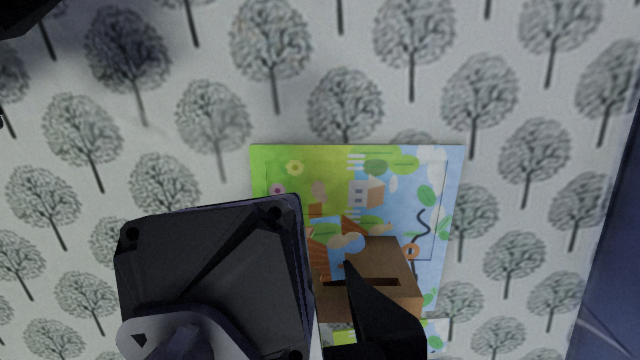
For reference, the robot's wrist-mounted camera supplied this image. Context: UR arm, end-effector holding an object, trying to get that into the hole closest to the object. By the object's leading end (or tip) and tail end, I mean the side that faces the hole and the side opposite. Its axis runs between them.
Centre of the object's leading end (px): (311, 282)
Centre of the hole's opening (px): (361, 281)
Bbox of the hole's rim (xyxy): [322, 277, 401, 286]
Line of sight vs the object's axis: 48.0 degrees
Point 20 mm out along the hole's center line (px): (364, 254)
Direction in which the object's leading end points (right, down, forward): [0.11, 0.90, 0.42]
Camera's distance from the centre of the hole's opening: 20.9 cm
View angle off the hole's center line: 50.5 degrees
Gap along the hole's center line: 6.3 mm
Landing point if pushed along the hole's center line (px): (311, 291)

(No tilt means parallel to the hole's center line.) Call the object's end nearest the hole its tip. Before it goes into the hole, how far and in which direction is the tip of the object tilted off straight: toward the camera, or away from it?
3.0° away from the camera

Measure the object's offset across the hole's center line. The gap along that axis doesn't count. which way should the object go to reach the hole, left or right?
right

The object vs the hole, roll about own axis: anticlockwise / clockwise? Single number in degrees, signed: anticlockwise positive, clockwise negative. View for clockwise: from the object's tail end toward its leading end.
0.0

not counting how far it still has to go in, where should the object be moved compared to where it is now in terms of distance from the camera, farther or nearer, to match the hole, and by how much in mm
farther, 11.8 mm

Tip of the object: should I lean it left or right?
Left.
